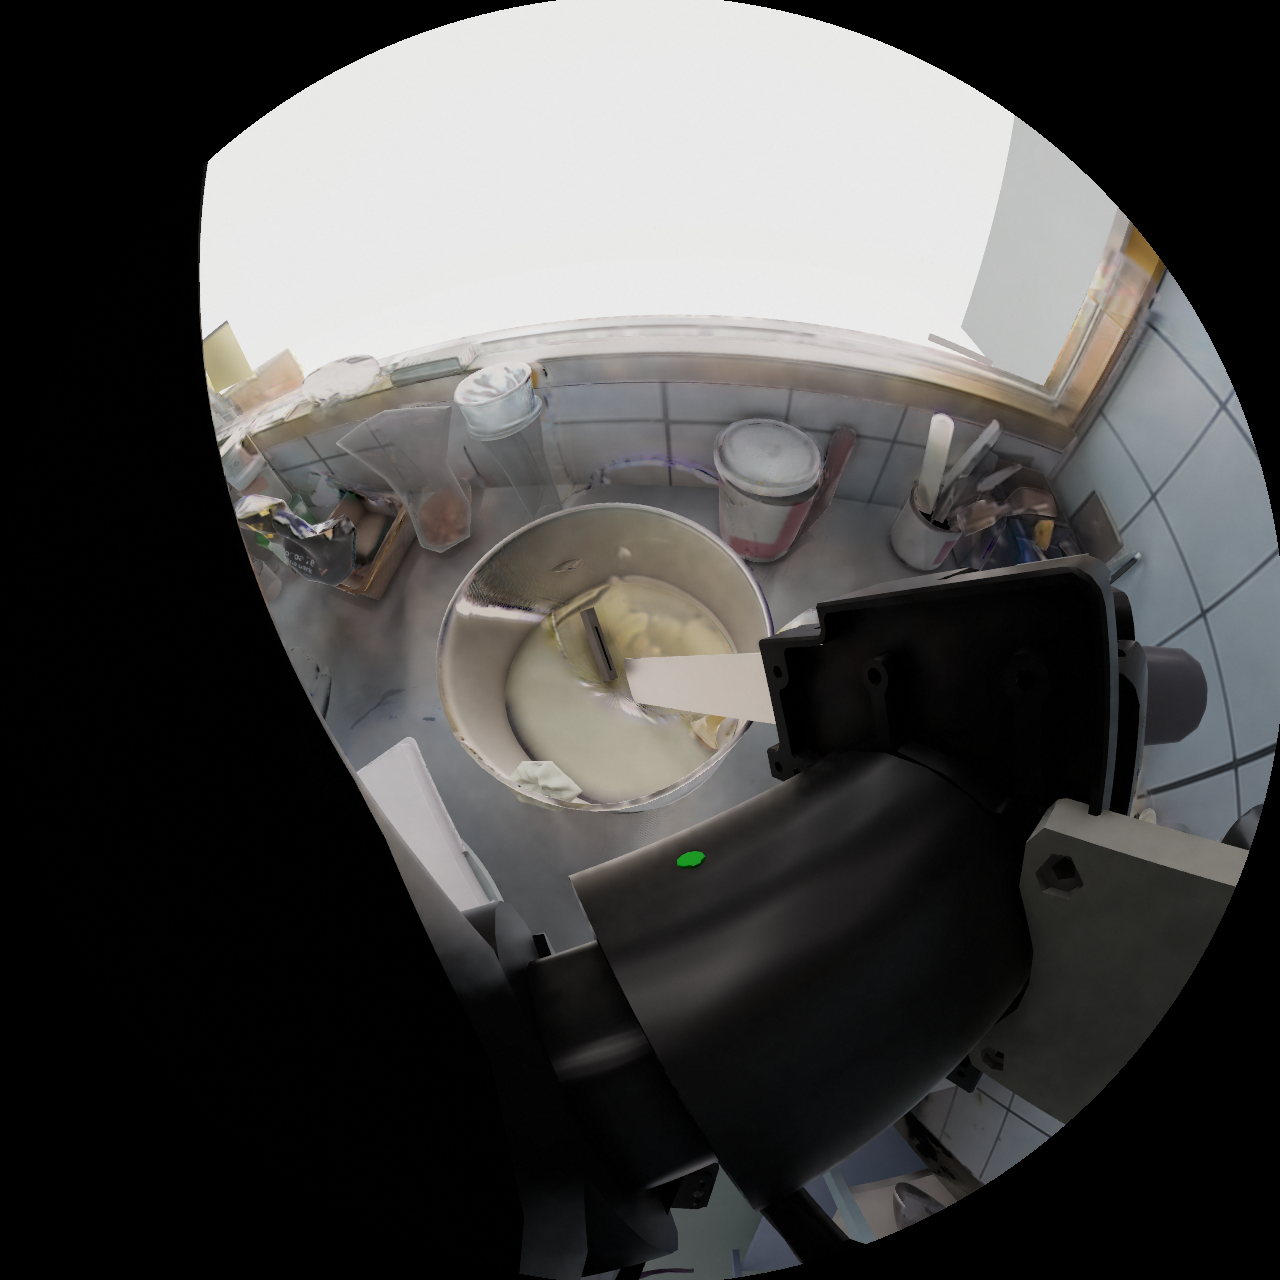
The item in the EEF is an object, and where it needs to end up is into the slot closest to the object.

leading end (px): (628, 680)
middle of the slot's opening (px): (603, 648)
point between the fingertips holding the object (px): (1072, 697)
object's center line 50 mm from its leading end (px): (655, 682)
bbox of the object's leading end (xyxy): [622, 661, 633, 698]
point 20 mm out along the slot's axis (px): (612, 646)
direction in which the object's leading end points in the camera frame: [-0.44, 0.05, 0.90]
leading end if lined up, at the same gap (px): (607, 647)
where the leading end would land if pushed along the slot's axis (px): (624, 680)
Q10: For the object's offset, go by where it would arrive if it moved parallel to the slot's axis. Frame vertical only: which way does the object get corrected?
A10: Toward the top
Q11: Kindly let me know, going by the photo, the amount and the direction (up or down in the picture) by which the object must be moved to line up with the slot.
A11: Up, 29.5 mm
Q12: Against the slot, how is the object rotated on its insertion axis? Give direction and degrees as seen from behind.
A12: Clockwise 3°
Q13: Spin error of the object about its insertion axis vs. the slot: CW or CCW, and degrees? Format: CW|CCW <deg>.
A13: CW 3
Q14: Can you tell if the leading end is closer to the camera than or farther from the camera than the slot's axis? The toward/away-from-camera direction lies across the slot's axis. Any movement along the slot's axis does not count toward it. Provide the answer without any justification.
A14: farther
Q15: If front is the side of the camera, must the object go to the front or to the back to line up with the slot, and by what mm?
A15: To the front, 16.1 mm.
